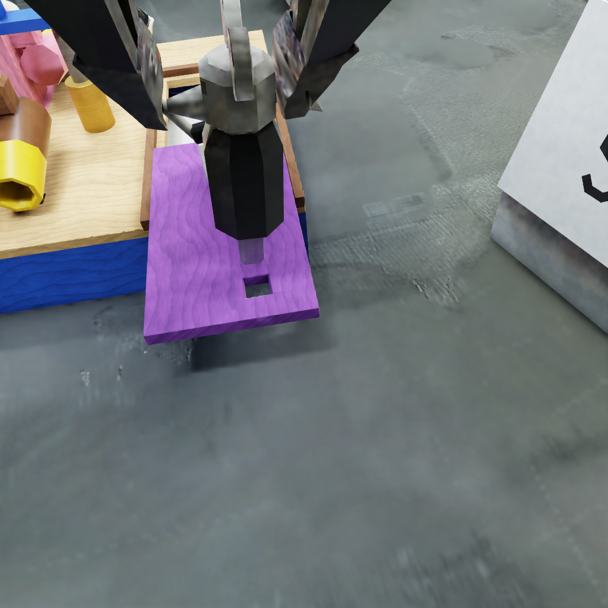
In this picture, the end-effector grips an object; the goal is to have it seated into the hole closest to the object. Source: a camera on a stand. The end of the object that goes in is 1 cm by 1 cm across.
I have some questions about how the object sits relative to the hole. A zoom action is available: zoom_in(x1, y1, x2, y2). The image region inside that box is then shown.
zoom_in(180, 180, 320, 320)
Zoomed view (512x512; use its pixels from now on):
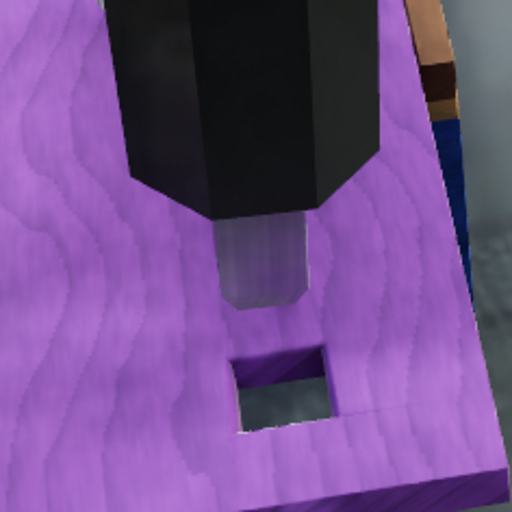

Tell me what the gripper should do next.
Tilt the object's top 5 degrees to the left and 3 degrees away from the viewer, pivoting on its lower end. Shift the object 4.6 mm toward the viewer. Then slide it straight in.

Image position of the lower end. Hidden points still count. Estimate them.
[263, 286]

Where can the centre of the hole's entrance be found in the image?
[280, 385]

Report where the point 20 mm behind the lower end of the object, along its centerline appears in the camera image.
[252, 158]

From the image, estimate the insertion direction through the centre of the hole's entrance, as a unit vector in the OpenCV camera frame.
[0.06, 0.64, 0.77]

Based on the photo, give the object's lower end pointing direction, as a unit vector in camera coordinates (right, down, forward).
[-0.02, 0.61, 0.79]

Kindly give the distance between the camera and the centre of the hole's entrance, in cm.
22.7 cm

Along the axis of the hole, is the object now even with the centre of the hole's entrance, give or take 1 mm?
No

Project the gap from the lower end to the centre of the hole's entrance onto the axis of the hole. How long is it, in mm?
12.2 mm

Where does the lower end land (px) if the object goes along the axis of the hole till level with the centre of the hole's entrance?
[277, 357]

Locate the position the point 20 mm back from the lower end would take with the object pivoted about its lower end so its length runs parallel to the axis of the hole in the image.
[236, 155]
